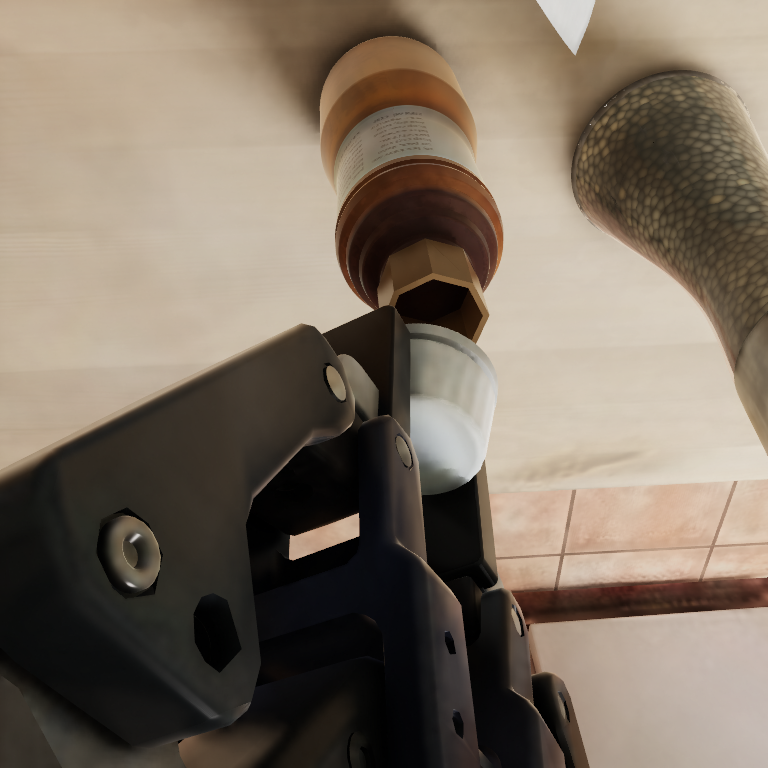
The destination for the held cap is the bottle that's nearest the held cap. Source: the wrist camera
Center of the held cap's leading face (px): [424, 381]
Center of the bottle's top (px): [435, 320]
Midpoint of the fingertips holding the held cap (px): [394, 398]
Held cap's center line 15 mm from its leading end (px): [413, 432]
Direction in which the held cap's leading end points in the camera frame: [0.17, -0.65, 0.74]
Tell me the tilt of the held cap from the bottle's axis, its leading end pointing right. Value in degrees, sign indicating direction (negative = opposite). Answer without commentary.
+14
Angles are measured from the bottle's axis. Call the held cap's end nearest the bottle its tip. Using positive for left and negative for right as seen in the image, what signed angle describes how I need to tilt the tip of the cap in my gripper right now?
14°
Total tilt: 14°
